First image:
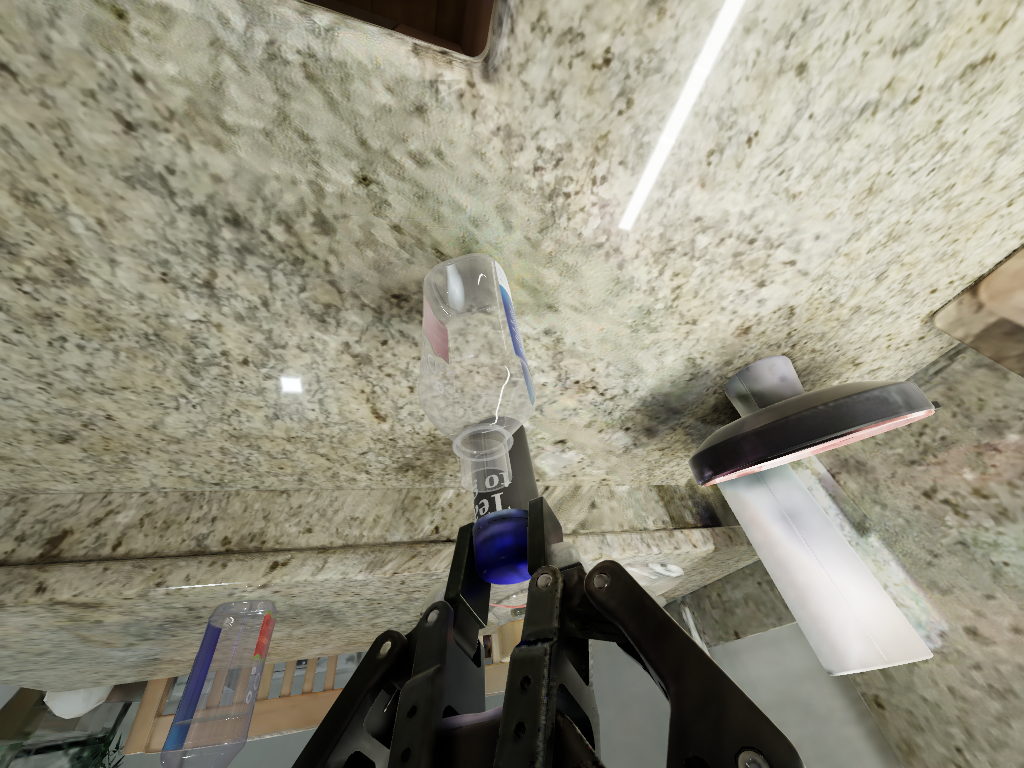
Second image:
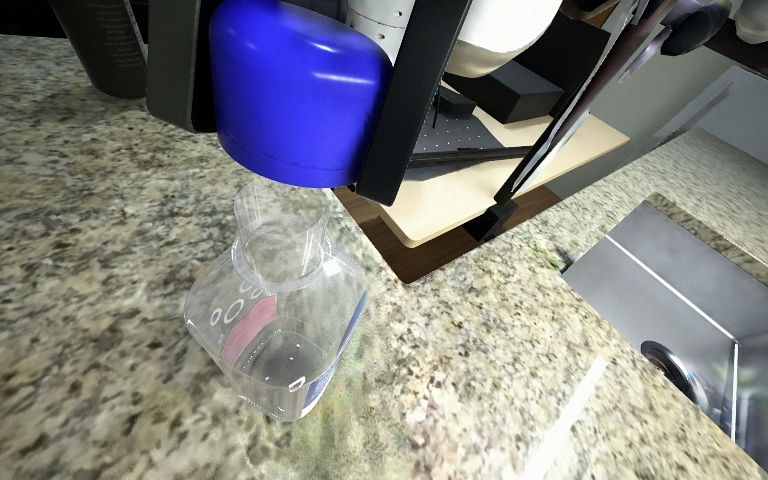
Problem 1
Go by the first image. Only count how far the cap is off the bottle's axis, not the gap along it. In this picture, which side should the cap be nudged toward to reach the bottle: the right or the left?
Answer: It should be nudged toward the left.
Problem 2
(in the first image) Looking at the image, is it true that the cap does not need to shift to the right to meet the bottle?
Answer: Yes
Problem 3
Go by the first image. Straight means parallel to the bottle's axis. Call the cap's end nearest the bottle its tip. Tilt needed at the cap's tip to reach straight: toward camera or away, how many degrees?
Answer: Toward, 5°
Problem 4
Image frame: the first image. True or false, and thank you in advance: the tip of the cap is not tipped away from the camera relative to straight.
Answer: False
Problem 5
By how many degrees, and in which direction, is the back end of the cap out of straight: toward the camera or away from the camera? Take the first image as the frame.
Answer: 5°, toward the camera
